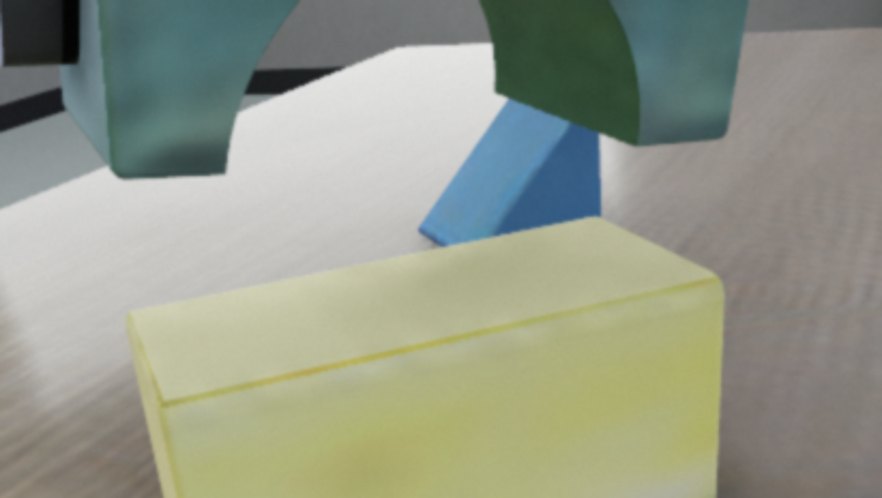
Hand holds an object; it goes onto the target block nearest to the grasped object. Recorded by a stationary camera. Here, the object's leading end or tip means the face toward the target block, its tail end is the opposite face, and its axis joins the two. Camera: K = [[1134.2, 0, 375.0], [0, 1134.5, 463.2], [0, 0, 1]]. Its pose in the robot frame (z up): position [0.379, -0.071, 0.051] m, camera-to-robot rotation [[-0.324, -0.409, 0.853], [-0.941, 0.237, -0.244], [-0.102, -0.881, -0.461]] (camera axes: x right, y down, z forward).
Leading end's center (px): [392, 126]
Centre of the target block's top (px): [410, 291]
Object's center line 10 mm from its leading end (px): [396, 20]
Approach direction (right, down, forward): [0.10, 0.88, 0.46]
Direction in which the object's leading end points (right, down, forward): [-0.03, 0.88, 0.47]
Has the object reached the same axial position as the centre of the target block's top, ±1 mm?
No
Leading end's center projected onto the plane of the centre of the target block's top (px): [408, 292]
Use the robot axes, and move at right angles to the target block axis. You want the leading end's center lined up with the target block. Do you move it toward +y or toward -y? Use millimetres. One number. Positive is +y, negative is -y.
-0.3
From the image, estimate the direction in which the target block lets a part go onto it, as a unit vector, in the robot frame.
[0.00, 0.00, -1.00]
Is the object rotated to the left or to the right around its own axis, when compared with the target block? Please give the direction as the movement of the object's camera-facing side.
Right
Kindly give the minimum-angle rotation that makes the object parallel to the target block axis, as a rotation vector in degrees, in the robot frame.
[-7, 3, 0]
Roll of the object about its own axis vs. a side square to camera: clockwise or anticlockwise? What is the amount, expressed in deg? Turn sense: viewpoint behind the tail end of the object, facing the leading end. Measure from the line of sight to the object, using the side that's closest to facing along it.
Anticlockwise, 23.1 deg
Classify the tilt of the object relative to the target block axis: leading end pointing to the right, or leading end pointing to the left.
Left
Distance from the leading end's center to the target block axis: 0.3 mm
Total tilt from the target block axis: 7.4 deg
